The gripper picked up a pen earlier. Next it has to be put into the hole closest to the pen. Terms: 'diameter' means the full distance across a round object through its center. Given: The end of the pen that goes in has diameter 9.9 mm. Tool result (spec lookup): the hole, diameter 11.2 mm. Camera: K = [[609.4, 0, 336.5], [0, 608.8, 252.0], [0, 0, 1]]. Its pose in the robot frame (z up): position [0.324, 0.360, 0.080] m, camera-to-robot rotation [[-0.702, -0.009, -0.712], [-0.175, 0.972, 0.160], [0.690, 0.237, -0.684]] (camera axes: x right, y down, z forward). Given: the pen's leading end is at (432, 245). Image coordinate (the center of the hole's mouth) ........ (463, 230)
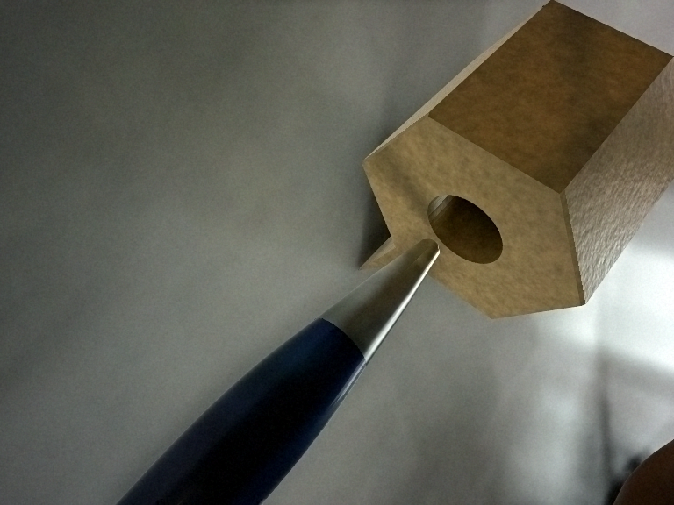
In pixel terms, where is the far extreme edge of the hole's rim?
(447, 247)
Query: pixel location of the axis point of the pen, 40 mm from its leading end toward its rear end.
(205, 478)
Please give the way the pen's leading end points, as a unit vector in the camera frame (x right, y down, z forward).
[0.67, -0.62, 0.41]
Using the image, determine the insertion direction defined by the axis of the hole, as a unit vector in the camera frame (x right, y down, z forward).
[0.64, -0.63, 0.43]
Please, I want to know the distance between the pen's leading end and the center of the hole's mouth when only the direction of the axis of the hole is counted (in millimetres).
2.3 mm
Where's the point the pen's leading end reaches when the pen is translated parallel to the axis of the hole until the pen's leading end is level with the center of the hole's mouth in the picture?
(442, 234)
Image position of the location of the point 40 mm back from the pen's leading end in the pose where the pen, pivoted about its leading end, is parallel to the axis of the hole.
(212, 485)
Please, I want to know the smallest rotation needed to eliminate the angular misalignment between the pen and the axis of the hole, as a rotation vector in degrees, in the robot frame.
[1, -2, 0]
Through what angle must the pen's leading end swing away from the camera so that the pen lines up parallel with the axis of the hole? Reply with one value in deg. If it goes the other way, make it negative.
1
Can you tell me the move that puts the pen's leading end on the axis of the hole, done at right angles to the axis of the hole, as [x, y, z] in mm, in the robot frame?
[1.3, -1.4, 3.9]
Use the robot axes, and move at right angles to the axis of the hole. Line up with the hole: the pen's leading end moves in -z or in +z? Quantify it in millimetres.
+z, 3.9 mm
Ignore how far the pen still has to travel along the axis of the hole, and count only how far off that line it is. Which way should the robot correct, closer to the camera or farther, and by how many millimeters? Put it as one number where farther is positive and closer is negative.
-4.0 mm
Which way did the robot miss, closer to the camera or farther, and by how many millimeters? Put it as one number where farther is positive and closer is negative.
+4.0 mm
